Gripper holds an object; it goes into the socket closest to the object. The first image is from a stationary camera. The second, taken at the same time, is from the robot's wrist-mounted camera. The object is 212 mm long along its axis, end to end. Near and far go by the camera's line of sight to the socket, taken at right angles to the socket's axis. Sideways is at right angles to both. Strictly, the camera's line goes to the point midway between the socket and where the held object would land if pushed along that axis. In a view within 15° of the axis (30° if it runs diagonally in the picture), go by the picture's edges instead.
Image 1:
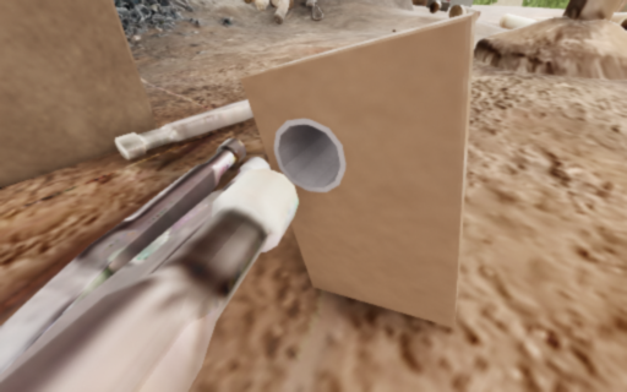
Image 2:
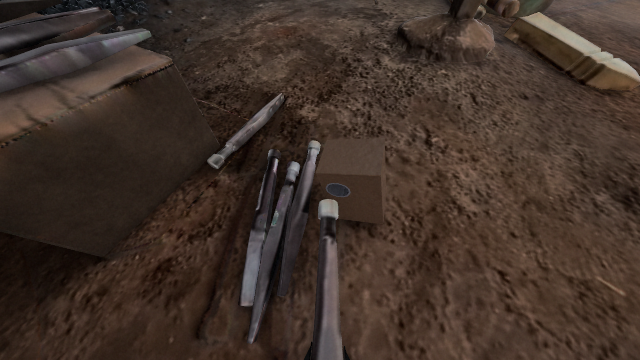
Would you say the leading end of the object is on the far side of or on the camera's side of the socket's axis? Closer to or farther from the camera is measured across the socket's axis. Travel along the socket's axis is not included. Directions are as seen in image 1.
far side

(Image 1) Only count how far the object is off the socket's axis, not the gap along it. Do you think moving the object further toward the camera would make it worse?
No

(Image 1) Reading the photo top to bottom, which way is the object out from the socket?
Toward the bottom

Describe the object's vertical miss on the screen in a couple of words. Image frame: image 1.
Too far down

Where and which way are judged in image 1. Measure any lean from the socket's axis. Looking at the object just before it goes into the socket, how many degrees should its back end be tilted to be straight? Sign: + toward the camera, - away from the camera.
-13°

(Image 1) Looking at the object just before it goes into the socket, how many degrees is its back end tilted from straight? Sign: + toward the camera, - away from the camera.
+13°
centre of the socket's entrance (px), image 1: [307, 158]
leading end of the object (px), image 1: [270, 194]
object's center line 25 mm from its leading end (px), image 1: [227, 246]
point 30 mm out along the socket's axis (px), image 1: [246, 211]
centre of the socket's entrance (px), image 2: [337, 190]
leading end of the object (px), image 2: [328, 203]
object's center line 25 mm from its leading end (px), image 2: [328, 225]
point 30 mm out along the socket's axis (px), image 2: [331, 216]
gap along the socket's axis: 12.4 mm
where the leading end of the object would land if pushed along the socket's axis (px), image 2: [331, 193]
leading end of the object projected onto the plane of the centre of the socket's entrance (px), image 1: [290, 175]

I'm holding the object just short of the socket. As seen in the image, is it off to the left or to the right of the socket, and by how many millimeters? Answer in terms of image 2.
To the left, 6.1 mm

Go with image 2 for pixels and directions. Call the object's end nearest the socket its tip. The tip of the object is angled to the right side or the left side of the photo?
It is angled to the left side.
